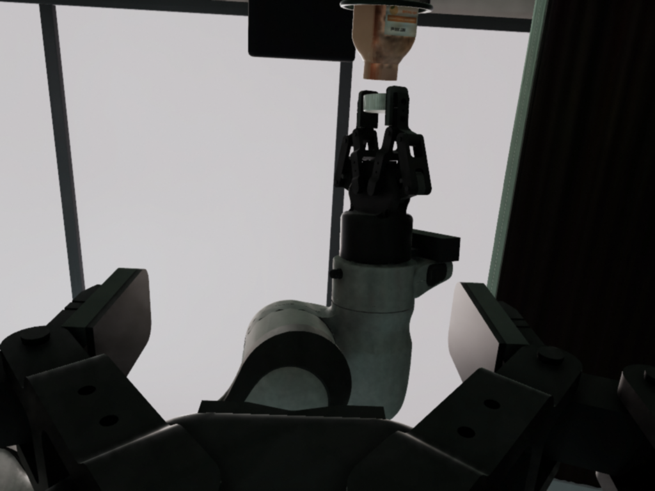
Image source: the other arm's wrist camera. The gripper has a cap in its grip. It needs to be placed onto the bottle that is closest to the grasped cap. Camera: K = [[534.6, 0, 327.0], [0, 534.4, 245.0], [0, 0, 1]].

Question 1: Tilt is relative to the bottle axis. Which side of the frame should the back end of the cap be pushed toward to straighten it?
Left
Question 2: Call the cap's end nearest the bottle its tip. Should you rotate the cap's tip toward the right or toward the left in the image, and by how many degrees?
Toward the right, 3°
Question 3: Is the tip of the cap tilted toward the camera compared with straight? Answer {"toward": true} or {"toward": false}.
{"toward": false}
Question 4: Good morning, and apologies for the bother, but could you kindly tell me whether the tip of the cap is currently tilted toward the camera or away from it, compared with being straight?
Away
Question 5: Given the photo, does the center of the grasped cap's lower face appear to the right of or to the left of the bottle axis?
Right
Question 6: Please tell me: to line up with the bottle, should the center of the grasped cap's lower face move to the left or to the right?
Left
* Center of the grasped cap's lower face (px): (383, 95)
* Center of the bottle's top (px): (379, 79)
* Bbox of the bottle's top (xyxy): [362, 78, 396, 80]
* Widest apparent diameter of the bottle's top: 34 px
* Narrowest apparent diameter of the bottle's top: 1 px
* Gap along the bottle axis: 15 mm
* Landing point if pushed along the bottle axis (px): (385, 80)
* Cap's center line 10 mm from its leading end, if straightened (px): (383, 105)
